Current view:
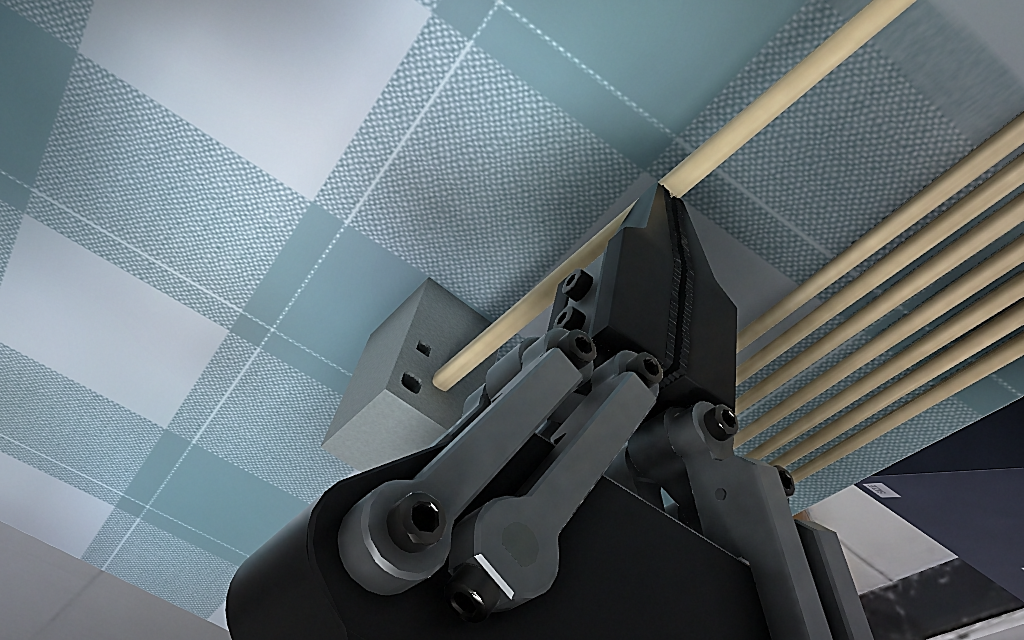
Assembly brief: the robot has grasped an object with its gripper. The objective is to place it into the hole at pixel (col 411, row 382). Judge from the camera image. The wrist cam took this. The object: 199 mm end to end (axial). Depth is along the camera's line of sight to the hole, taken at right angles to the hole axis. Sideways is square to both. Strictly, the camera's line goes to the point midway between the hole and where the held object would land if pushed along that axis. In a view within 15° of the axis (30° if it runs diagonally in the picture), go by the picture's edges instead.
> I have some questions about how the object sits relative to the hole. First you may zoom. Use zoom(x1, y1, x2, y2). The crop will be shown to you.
zoom(380, 260, 530, 410)
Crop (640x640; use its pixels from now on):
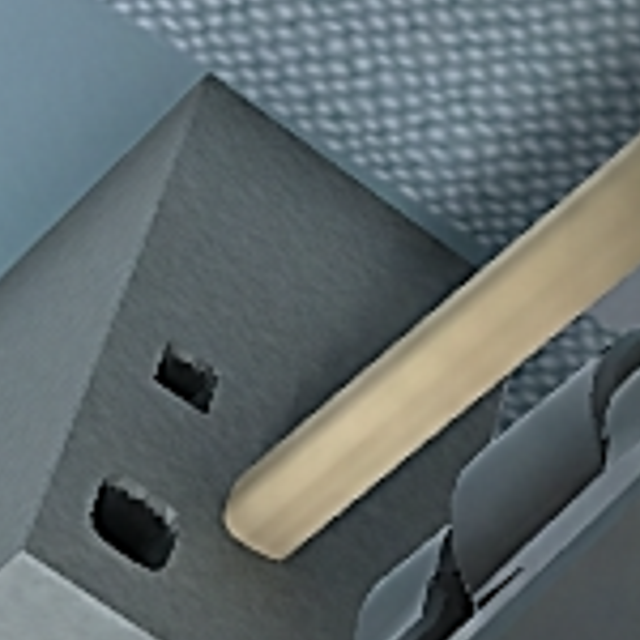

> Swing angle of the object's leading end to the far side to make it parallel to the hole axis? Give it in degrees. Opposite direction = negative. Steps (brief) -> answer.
If it were straight, the object would be seen about 49° from end-on
It's seen about 42° from end-on
Its tail end leans 49 - 42 = 7° to the near side, so its leading end points to the far side
=> -7

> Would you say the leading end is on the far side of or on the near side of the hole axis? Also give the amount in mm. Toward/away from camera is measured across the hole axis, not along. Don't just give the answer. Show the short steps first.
Leading end at [258, 520], hole at [135, 521]
Gap along the axis ≈ 1.4 mm
Pushed straight in, it lands at [247, 530]
Its miss has a component of 78.8 px to the far side
Scale that way ≈ 9.76 px/mm
Offset = 78.8 / 9.76 = 8.1 mm
=> 8.1 mm to the far side

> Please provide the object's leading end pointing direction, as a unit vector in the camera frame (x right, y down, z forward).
[-0.57, 0.48, 0.66]

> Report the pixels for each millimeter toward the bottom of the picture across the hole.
14.6

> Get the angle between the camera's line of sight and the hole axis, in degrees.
47
